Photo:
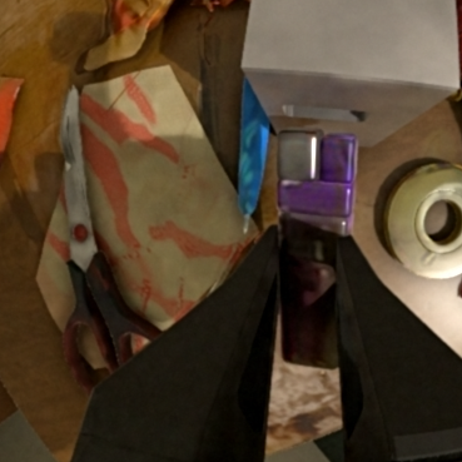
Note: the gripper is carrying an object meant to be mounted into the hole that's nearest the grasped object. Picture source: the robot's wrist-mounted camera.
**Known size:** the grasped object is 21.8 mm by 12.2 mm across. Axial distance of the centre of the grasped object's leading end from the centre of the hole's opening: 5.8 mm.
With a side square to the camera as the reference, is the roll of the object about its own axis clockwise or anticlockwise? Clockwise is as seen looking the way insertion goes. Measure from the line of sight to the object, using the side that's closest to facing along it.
anticlockwise
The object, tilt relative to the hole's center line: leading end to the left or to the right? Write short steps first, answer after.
Leading end at (317, 129)
50 mm back along its center line: (313, 286)
If it were straight, that would be at (304, 303)
The difference has a component of 7.9 px to the right
At about 3.3 px/mm, that's 7.9 / 3.3 = 2.4 mm
Its tail end leans asin(2.4 / 50) = 3° that way, so its leading end points to the left
Final answer: left
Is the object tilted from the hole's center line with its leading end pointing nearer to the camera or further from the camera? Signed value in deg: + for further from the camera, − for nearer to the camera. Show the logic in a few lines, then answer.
If it were straight, the object would be seen about 80° from end-on
It's seen about 96° from end-on
Its tail end leans 96 - 80 = 16° further from the camera, so its leading end points nearer to the camera
Final answer: -16
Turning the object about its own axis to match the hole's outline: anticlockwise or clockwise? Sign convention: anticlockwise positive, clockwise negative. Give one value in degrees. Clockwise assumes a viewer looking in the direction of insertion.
-12
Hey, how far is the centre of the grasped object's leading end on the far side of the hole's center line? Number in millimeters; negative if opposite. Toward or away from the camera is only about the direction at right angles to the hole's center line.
-5.5
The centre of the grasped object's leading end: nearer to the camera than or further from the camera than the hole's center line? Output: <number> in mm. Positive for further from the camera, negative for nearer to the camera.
-5.5
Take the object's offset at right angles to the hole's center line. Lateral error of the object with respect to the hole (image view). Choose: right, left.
Left
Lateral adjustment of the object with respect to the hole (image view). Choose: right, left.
Right
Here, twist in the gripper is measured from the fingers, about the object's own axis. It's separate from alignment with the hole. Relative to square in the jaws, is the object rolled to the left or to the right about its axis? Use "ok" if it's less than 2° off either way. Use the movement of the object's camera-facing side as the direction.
left
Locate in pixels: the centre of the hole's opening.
(325, 114)
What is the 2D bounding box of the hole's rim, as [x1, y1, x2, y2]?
[282, 104, 372, 122]
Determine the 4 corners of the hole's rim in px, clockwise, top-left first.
(282, 104), (372, 112), (363, 122), (285, 116)
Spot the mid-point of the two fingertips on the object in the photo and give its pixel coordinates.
(307, 239)
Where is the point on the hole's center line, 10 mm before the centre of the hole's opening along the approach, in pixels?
(323, 147)
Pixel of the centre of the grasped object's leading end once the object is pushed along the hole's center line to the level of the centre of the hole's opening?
(319, 109)
